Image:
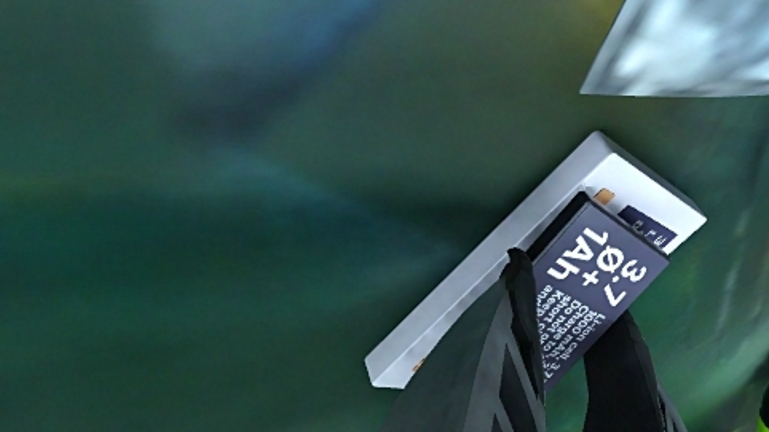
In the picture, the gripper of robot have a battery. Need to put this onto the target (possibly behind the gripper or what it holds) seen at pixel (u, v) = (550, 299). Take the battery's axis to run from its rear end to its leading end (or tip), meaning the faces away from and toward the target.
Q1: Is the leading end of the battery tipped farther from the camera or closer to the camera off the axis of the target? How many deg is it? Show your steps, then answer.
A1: If it were straight, the battery would be seen about 61° from end-on
It's seen about 44° from end-on
Its rear end leans 61 - 44 = 17° closer to the camera, so its leading end points farther from the camera
Answer: farther, 17 degrees

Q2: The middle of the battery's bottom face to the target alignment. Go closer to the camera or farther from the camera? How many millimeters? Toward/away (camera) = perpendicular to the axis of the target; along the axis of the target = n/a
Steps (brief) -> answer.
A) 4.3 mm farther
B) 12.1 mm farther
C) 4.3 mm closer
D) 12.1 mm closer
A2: Leading end at [552, 300], target at [550, 299]
Gap along the axis ≈ 7.3 mm
Pushed straight on, it lands at [540, 277]
Its miss has a component of 24.0 px closer to the camera
Scale that way ≈ 1.99 px/mm
Offset = 24.0 / 1.99 = 12.1 mm
Answer: B

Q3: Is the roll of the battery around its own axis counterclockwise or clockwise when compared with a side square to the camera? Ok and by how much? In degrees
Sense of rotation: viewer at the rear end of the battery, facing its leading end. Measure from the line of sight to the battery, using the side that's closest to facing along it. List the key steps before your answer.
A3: Across its leading end, its midline runs from [484, 375] to [625, 220]
Square to the camera, that would run from [456, 356] to [644, 246]
So it's rolled about 24° counterclockwise
Answer: counterclockwise, 24 degrees

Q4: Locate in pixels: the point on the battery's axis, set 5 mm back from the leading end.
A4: [560, 313]

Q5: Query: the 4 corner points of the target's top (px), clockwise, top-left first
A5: [369, 388], [614, 151], [710, 220], [507, 397]

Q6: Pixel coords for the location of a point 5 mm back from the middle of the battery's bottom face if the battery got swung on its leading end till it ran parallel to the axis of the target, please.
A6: [561, 316]

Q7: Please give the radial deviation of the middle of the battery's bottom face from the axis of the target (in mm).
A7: 12.1 mm
